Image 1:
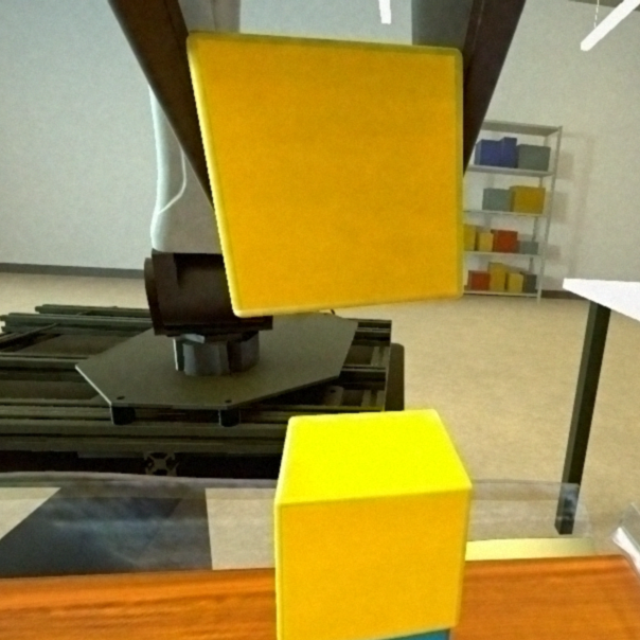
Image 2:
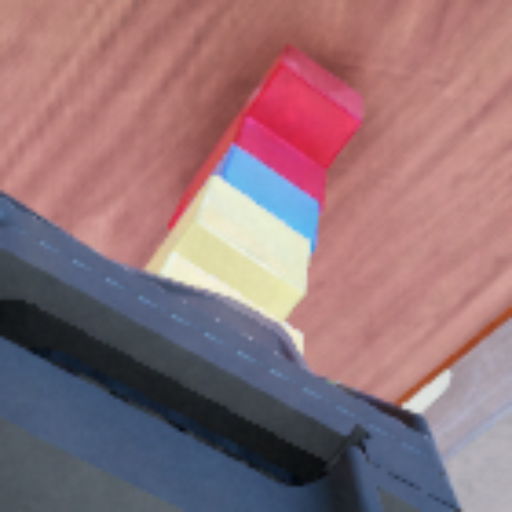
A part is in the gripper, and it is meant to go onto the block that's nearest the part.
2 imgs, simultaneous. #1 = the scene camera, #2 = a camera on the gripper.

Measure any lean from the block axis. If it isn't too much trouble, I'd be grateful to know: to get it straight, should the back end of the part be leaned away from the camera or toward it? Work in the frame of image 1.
Away
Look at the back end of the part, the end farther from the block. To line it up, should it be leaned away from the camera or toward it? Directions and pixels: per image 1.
Away
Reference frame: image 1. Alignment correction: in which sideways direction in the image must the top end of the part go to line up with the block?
Right
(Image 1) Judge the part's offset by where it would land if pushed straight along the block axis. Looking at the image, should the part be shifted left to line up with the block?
No
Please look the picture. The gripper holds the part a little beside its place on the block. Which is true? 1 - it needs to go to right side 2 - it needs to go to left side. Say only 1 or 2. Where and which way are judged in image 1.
1
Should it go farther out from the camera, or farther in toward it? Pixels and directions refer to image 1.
Farther out from the camera, 1.9 mm.
